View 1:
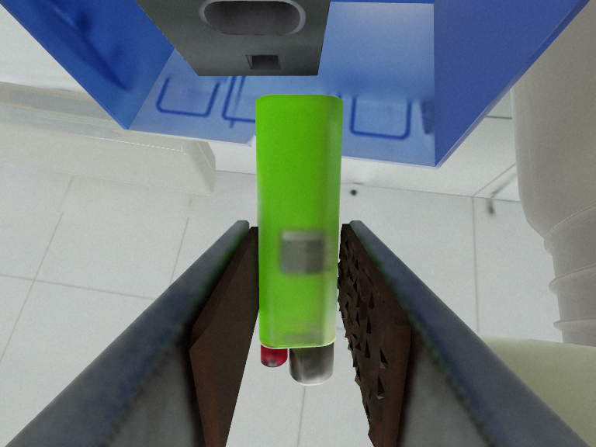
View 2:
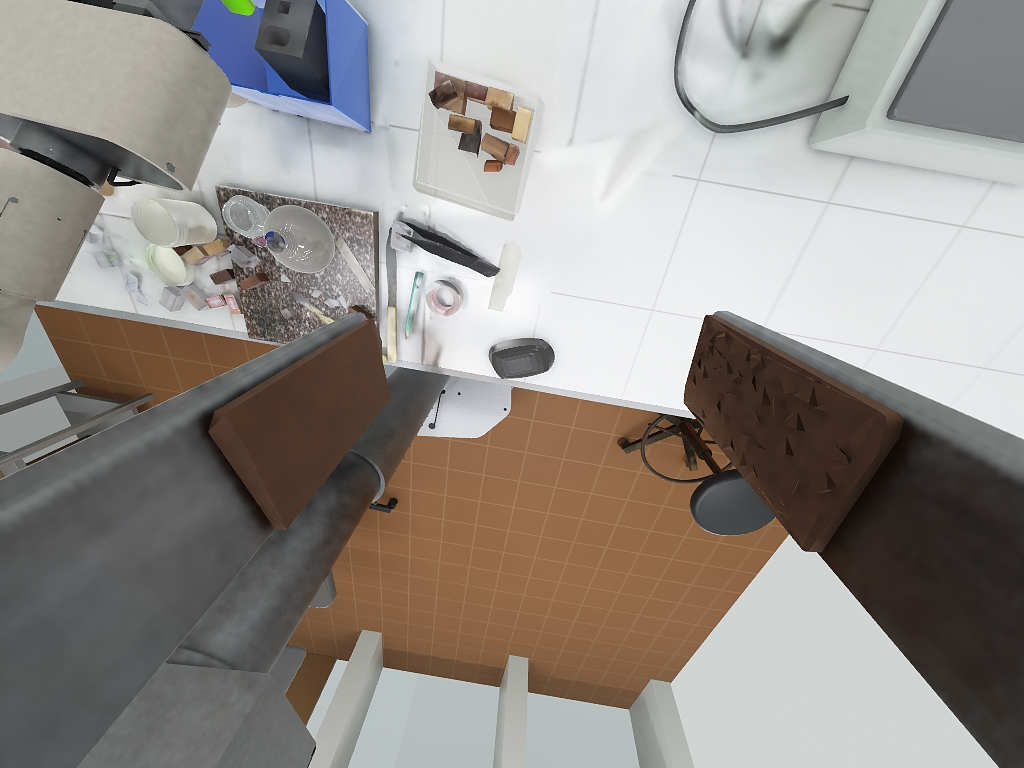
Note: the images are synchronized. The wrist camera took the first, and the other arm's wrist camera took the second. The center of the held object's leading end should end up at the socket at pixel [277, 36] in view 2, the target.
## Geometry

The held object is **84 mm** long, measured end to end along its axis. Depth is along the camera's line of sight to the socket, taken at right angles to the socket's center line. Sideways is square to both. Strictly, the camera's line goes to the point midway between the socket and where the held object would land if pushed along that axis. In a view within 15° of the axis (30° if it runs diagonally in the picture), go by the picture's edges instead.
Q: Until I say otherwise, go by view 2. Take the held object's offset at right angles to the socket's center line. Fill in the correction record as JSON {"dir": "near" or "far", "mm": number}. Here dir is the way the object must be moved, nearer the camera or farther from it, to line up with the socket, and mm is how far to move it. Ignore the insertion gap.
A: {"dir": "near", "mm": 10}

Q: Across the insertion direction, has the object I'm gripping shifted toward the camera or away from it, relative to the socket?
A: It has shifted away from the camera.

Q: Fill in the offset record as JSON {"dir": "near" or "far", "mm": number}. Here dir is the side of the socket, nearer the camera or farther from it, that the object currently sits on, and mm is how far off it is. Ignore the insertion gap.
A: {"dir": "far", "mm": 10}

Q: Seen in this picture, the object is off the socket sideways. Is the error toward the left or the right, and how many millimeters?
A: Toward the left, 8 mm

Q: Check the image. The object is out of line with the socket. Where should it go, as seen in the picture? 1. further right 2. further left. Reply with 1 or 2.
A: 1
